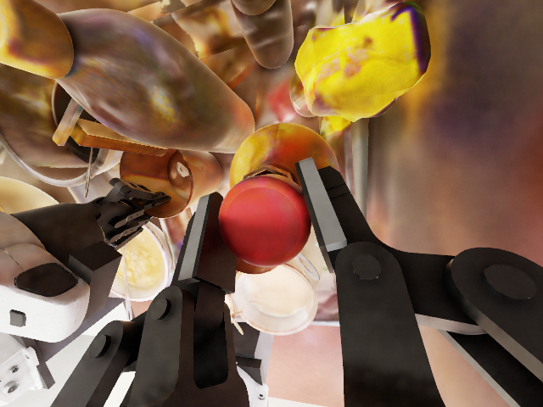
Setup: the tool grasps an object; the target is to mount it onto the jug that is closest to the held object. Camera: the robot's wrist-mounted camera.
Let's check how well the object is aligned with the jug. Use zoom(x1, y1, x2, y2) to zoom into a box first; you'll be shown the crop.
zoom(190, 110, 360, 280)
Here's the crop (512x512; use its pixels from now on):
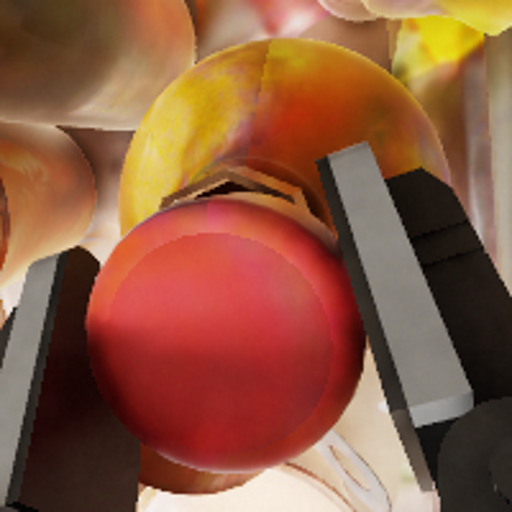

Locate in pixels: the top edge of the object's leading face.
[247, 191]

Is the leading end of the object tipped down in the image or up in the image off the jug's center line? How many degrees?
down, 3°

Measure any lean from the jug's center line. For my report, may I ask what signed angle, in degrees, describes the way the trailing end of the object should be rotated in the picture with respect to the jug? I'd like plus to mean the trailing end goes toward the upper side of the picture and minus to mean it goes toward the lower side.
-3°

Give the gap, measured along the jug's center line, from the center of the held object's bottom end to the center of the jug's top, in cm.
0.42 cm

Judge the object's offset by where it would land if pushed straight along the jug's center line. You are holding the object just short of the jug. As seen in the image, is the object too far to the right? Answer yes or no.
Yes

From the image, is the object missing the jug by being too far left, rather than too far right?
No

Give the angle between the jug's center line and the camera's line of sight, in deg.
17°

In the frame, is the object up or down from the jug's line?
It's down from the line in the frame.

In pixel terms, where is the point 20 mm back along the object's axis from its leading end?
[220, 342]

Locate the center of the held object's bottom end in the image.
[246, 304]

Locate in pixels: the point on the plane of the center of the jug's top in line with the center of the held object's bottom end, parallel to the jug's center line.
[250, 297]

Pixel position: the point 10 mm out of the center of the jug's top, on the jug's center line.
[214, 275]

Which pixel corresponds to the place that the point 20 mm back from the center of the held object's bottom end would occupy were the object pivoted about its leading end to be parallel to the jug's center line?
[216, 349]

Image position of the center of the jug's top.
[228, 262]
